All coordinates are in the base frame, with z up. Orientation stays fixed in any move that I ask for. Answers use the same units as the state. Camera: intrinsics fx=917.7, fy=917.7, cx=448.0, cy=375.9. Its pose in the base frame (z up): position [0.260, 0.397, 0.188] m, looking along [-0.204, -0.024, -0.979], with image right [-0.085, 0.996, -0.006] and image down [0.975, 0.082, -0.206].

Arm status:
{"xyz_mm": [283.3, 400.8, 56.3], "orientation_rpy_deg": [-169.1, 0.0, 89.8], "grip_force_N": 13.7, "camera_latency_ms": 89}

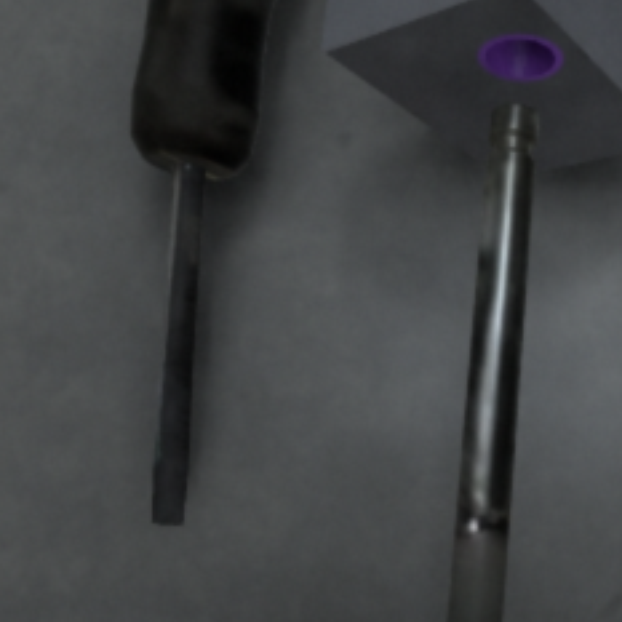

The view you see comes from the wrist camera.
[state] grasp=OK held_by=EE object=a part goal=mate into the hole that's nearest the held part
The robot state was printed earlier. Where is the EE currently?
[283.3, 400.8, 56.3]
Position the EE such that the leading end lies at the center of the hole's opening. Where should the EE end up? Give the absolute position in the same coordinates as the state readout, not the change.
[273.3, 401.0, 56.8]
